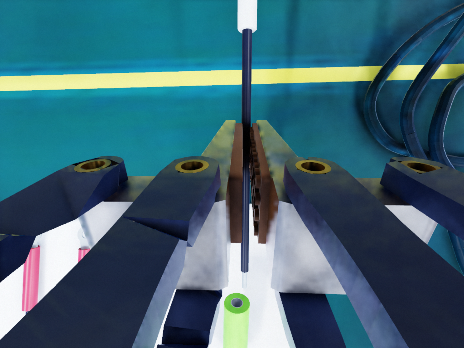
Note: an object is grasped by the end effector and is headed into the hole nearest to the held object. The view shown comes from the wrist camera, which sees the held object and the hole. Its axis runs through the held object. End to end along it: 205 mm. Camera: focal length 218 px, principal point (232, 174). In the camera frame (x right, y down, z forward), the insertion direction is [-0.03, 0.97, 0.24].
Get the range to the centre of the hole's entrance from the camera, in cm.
13.2 cm
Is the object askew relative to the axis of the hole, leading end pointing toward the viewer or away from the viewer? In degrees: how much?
Toward, 1°
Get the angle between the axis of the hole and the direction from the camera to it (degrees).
46°
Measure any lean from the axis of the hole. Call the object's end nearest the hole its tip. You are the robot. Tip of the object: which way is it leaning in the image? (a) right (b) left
a
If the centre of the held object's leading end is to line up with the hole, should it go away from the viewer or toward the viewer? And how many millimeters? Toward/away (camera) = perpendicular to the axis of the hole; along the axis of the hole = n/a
Toward, 2 mm
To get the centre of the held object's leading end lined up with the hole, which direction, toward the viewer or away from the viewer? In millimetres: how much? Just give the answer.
Toward, 2 mm
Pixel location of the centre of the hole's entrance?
(236, 302)
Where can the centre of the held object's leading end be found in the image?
(244, 287)
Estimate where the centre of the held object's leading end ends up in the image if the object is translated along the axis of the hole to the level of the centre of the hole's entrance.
(243, 300)
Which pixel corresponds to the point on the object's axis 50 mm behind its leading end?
(245, 194)
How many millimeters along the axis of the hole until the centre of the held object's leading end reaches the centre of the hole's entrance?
8 mm
